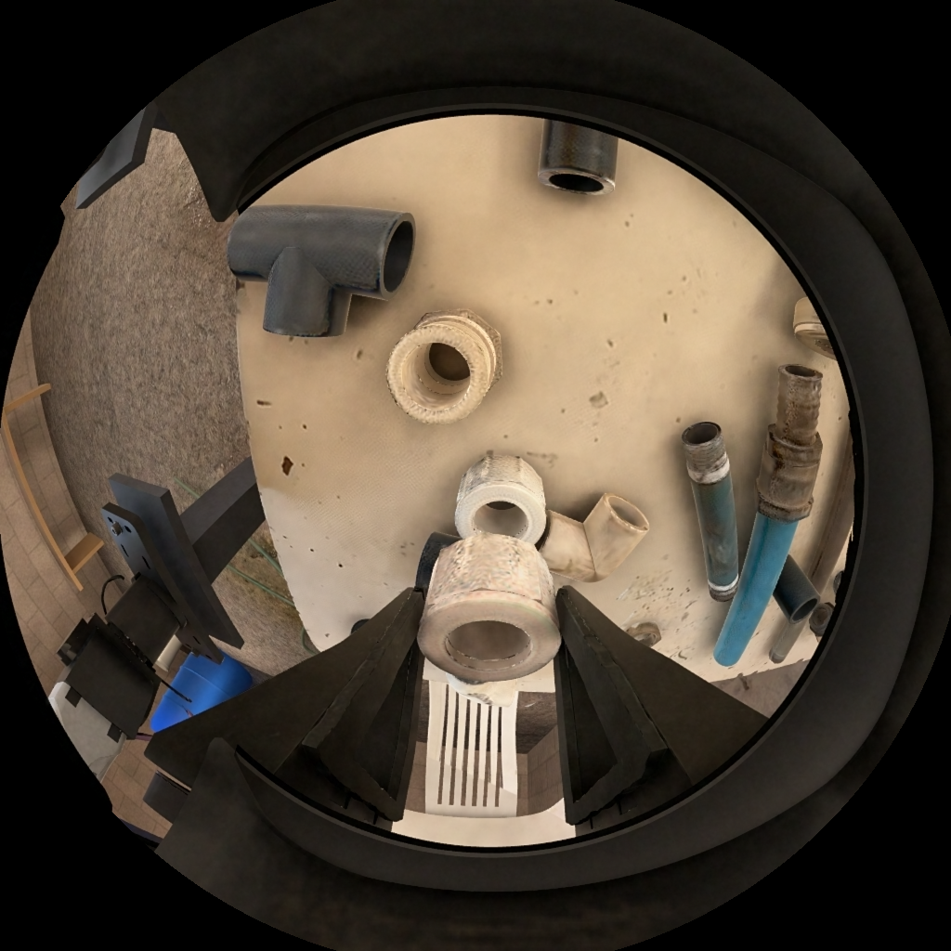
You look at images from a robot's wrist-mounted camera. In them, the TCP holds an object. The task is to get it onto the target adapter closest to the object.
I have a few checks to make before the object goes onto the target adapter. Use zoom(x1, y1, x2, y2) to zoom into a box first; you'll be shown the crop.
zoom(290, 430, 640, 780)
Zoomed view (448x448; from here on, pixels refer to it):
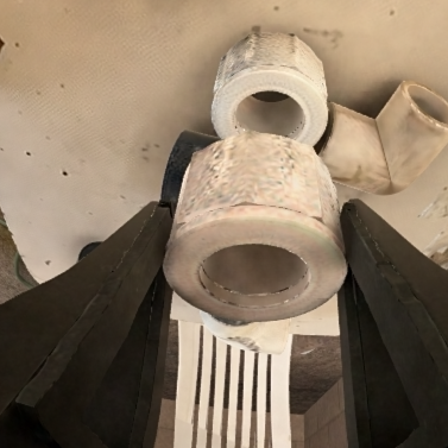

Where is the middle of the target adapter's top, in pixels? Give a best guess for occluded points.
[269, 120]

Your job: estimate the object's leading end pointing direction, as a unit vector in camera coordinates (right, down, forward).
[0.06, -0.43, 0.90]

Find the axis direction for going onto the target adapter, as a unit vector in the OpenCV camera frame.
[0.08, -0.49, 0.87]

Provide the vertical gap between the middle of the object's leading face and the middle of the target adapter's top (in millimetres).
35.7

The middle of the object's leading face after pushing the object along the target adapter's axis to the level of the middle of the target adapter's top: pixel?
[262, 110]

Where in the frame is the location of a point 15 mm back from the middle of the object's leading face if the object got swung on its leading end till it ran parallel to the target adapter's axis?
[253, 239]

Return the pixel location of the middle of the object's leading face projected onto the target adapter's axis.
[265, 203]

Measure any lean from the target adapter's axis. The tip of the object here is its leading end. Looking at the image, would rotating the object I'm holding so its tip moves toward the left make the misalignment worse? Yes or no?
Yes

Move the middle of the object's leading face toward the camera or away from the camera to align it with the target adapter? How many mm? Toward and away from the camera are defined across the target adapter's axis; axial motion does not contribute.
3.8 mm away

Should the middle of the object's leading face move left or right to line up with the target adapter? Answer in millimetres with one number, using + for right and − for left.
2.1

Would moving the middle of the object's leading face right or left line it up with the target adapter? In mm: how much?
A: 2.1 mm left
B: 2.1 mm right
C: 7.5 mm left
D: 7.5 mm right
B

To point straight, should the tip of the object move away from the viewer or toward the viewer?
toward

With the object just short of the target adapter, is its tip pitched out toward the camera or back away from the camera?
Back away from the camera
